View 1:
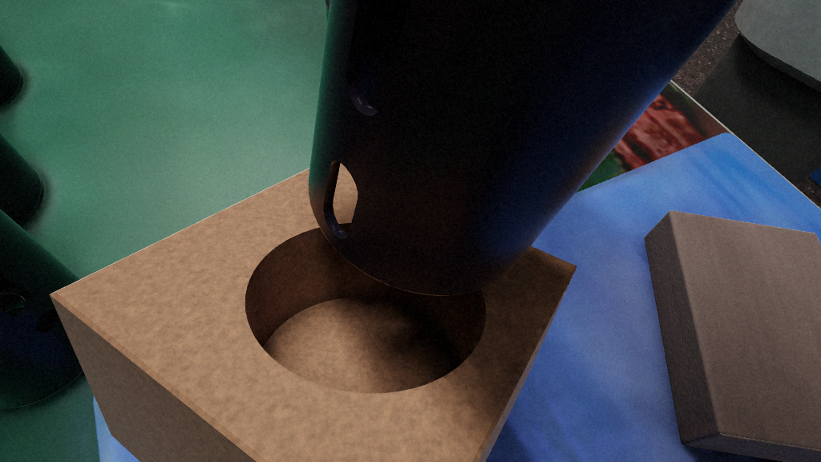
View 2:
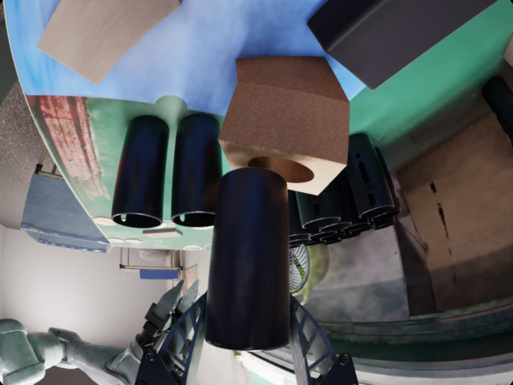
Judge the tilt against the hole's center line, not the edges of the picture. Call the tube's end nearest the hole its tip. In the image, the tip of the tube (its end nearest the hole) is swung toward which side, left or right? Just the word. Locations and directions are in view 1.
left
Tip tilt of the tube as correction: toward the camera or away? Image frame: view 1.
As correction, the tip should be tilted 17° toward the camera.
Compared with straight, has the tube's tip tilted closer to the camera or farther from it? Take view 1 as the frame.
Farther from the camera.
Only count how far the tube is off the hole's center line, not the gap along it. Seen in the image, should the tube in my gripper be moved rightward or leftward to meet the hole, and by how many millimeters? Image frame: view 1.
Leftward, 9 mm
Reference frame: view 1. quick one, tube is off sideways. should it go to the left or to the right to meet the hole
to the left
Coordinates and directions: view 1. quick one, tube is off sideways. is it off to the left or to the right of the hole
to the right
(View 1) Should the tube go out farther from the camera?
No
